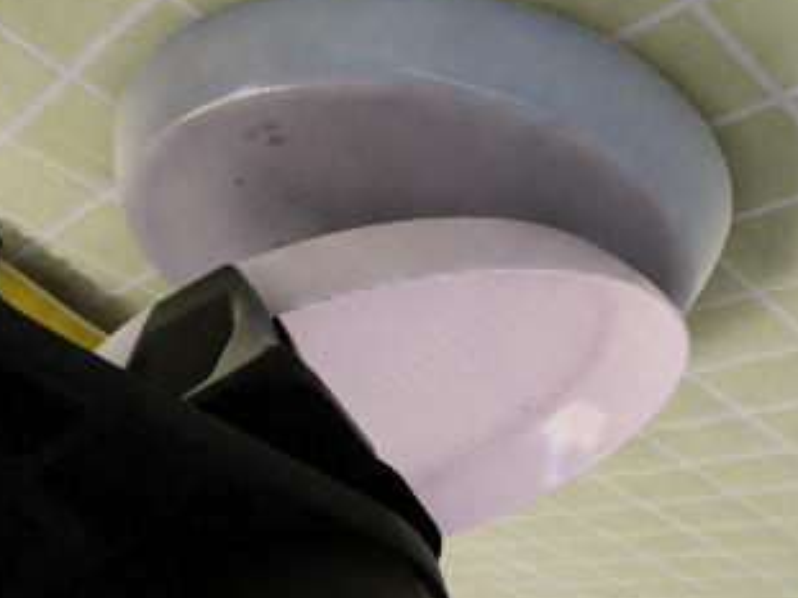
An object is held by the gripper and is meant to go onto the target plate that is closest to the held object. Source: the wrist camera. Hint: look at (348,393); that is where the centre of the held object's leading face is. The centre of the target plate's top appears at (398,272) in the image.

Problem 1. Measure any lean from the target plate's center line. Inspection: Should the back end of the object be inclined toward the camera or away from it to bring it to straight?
The back end should be inclined 5° away from the camera.
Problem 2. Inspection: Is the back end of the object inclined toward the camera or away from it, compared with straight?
The back end is inclined 5° toward the camera.
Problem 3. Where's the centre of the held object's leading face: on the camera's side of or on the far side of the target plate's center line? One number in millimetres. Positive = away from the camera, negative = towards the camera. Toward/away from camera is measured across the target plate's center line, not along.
11
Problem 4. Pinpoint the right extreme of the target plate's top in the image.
(676,324)
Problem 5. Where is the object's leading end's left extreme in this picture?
(56,448)
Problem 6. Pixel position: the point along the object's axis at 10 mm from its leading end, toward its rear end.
(357,423)
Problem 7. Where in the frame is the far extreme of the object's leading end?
(339,498)
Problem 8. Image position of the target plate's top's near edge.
(436,90)
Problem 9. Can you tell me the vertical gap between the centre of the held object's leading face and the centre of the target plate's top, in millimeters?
36 mm
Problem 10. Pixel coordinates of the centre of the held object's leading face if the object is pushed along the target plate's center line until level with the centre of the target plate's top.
(369,285)
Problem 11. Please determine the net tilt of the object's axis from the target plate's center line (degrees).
25°
